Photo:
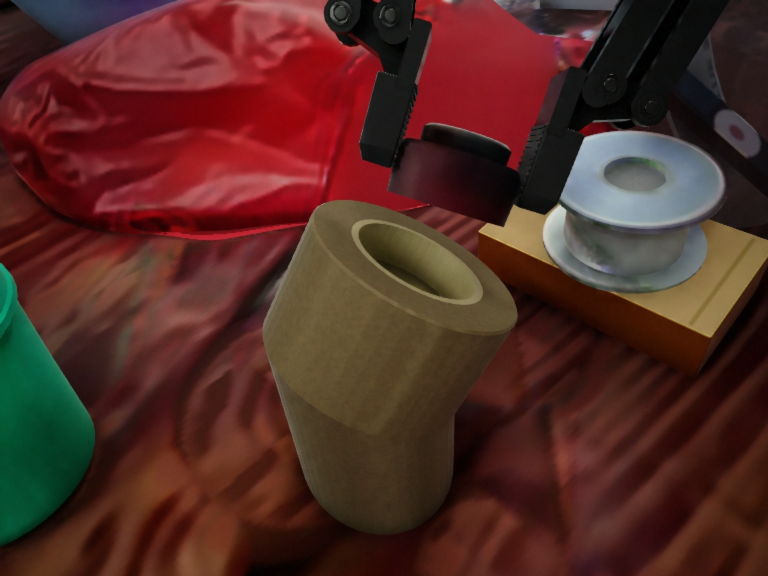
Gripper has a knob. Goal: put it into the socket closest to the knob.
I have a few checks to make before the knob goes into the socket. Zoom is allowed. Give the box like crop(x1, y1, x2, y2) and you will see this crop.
crop(290, 120, 520, 350)
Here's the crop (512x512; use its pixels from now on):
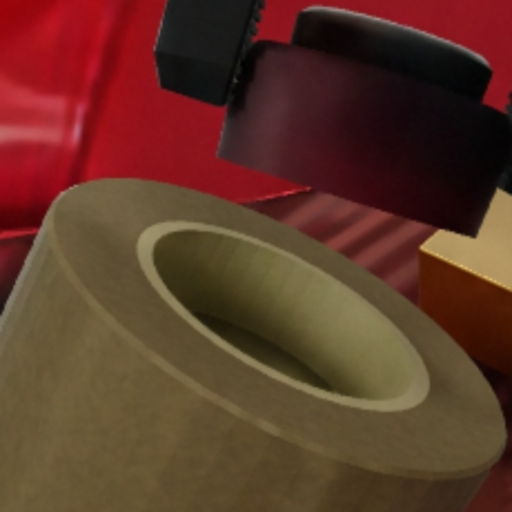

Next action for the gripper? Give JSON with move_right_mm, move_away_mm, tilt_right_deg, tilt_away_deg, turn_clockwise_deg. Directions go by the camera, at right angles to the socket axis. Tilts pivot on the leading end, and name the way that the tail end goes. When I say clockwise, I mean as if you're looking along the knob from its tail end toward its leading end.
{"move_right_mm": 0.3, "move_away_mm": -4.7, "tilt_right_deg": 11, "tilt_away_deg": -15, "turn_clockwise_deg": 0}

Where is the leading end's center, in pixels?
x=345, y=197

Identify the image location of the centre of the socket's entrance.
x=285, y=310

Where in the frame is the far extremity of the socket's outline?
x=308, y=268

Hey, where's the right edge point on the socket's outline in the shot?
x=414, y=381

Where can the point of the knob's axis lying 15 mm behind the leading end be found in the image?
x=390, y=58

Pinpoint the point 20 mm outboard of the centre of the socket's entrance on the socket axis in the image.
x=377, y=146

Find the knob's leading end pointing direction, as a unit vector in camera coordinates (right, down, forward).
[-0.29, 0.94, 0.17]

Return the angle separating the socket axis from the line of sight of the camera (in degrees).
69 deg

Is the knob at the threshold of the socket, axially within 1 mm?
no

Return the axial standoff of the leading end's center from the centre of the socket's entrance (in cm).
1.3 cm

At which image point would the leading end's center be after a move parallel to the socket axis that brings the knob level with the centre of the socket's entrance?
x=290, y=295
